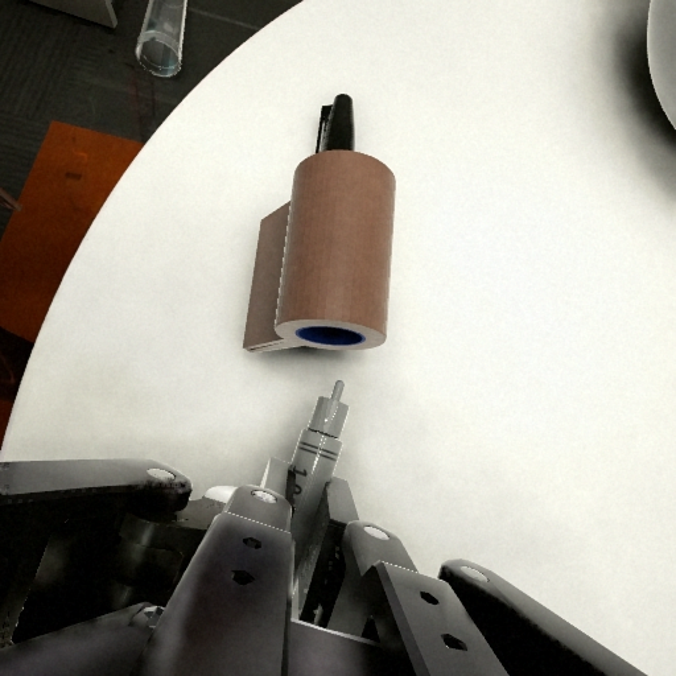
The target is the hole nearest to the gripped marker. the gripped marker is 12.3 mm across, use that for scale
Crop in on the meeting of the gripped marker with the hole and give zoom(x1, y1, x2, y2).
zoom(220, 320, 480, 580)
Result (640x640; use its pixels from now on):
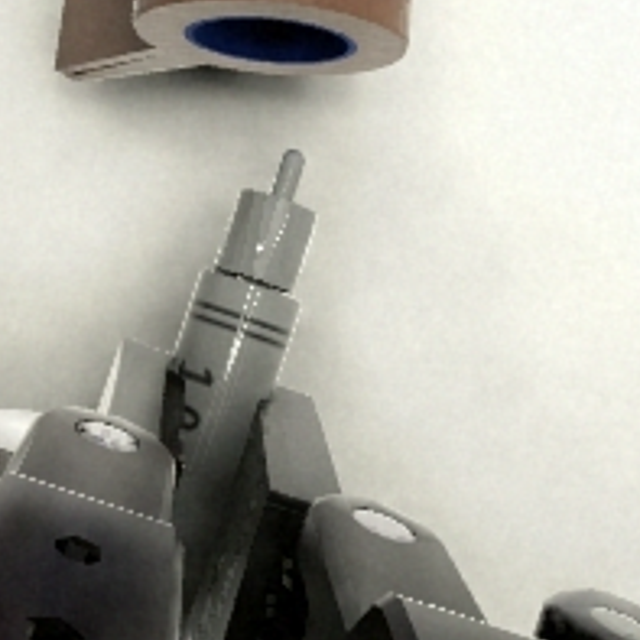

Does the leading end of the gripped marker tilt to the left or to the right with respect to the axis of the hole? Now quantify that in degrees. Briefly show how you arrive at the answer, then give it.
Leading end at (297, 149)
30 mm back along its center line: (213, 401)
If it were straight, that would be at (274, 415)
The difference has a component of 62.1 px to the left
At about 8.96 px/mm, that's 62.1 / 8.96 = 6.9 mm
Its tail end leans asin(6.9 / 30) = 13° that way, so its leading end points to the right
So: Right, 13°

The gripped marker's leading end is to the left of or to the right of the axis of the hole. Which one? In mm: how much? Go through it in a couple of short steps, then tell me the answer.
Leading end at (297, 149), hole at (270, 41)
Gap along the axis ≈ 10.8 mm
Pushed straight in, it lands at (304, 61)
Its miss has a component of 36.0 px to the right
Scale that way ≈ 8.51 px/mm
Offset = 36.0 / 8.51 = 4.2 mm
So: Right, 4.2 mm

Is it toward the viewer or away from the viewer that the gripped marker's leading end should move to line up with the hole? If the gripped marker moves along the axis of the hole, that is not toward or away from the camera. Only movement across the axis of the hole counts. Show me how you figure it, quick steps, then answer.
Leading end at (297, 149), hole at (270, 41)
Gap along the axis ≈ 10.8 mm
Pushed straight in, it lands at (304, 61)
Its miss has a component of 16.9 px away from the viewer
Scale that way ≈ 2.16 px/mm
Offset = 16.9 / 2.16 = 7.8 mm
So: Toward
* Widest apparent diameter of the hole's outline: 158 px
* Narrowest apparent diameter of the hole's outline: 42 px
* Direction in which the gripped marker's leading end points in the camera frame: [0.31, -0.92, 0.25]
